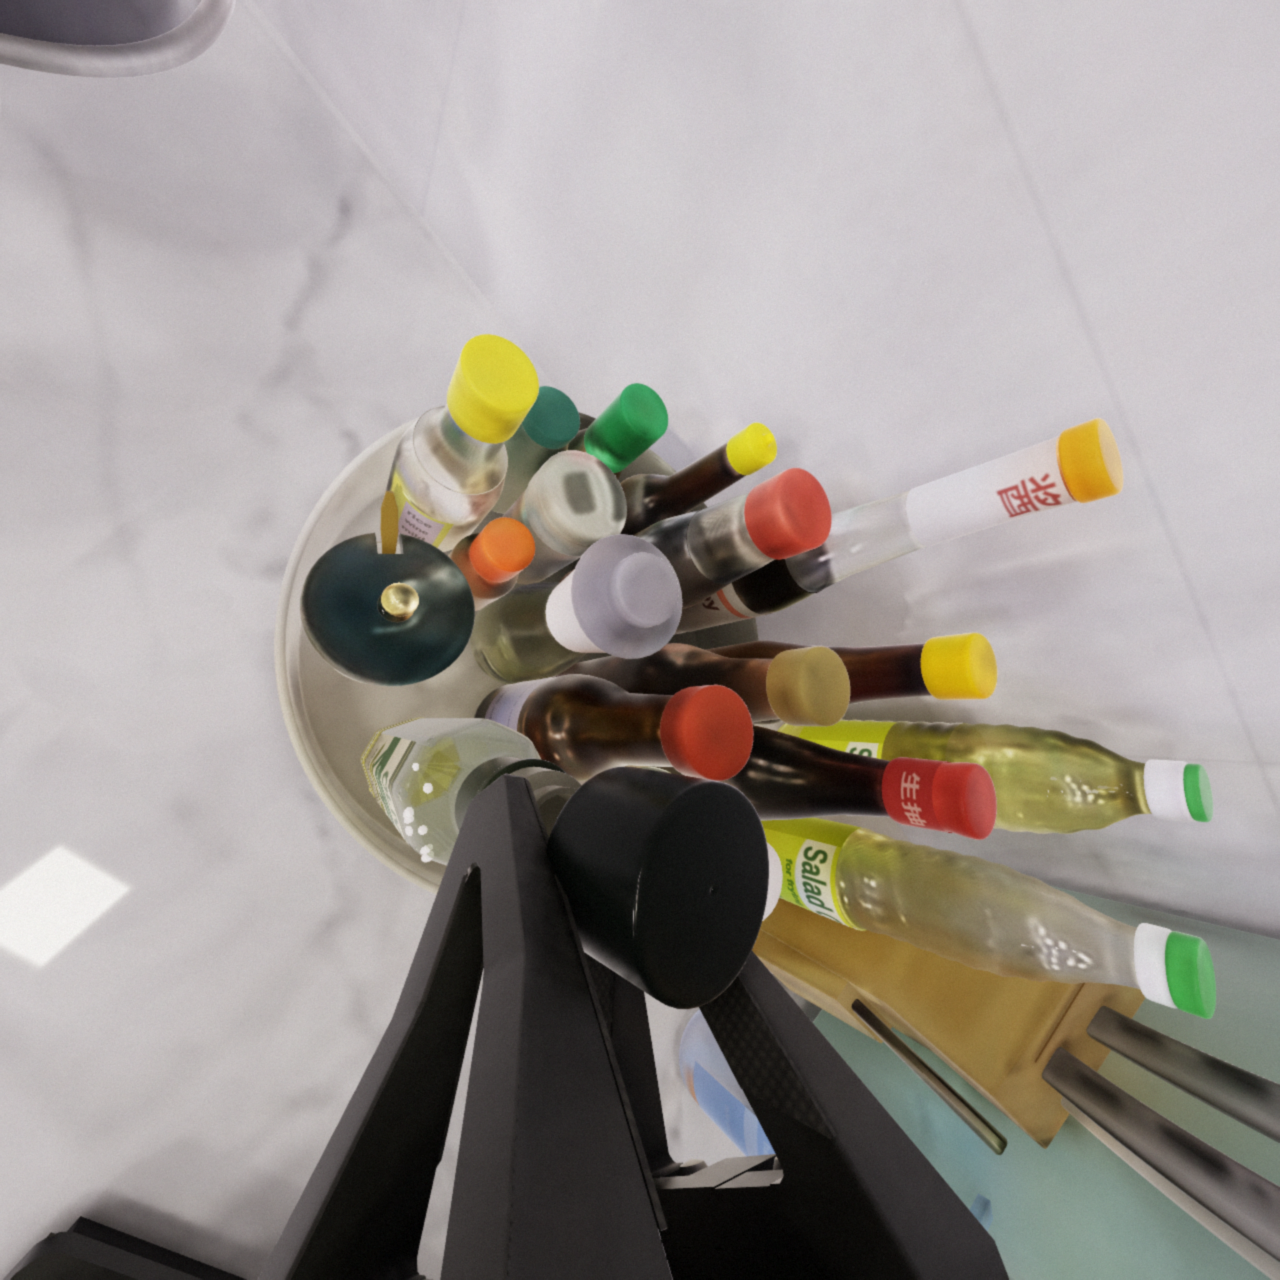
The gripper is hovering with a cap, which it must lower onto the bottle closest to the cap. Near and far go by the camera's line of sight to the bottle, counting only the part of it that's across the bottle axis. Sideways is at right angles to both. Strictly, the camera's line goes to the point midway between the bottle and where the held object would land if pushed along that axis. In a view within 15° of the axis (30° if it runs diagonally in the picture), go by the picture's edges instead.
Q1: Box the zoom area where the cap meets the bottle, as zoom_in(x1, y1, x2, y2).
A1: zoom_in(500, 720, 830, 1050)
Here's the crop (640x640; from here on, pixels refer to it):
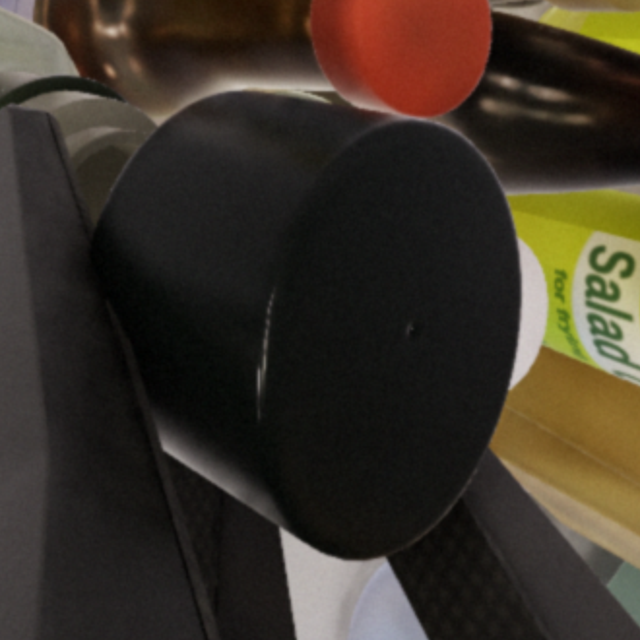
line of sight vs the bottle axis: 27°
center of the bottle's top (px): x=121, y=216
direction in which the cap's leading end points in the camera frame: [-0.67, 0.08, 0.73]

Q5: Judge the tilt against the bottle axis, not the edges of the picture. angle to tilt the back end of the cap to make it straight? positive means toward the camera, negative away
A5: +10°

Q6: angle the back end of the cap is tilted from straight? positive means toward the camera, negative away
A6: -10°
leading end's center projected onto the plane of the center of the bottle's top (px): x=110, y=205

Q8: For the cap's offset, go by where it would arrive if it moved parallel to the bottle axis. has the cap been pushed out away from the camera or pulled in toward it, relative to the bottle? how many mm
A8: pulled in toward the camera, 2 mm

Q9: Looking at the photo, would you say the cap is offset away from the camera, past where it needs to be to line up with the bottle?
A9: No
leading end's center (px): x=224, y=259
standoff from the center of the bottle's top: 26 mm
